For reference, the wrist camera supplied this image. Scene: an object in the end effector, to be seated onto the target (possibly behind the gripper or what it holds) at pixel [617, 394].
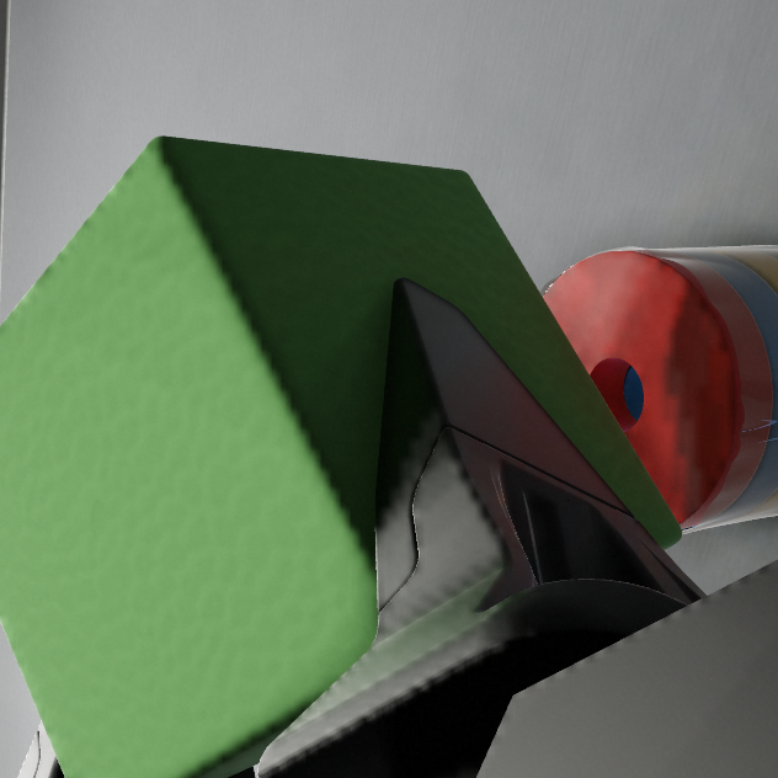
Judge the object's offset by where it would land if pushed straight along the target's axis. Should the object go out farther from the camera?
No

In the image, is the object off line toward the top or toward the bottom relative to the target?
Toward the bottom

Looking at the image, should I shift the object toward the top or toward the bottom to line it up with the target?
Shift it toward the top of the image.

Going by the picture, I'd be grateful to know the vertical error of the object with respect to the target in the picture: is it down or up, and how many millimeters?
Down, 5 mm

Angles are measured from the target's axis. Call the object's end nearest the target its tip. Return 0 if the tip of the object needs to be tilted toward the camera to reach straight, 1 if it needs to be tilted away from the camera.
0
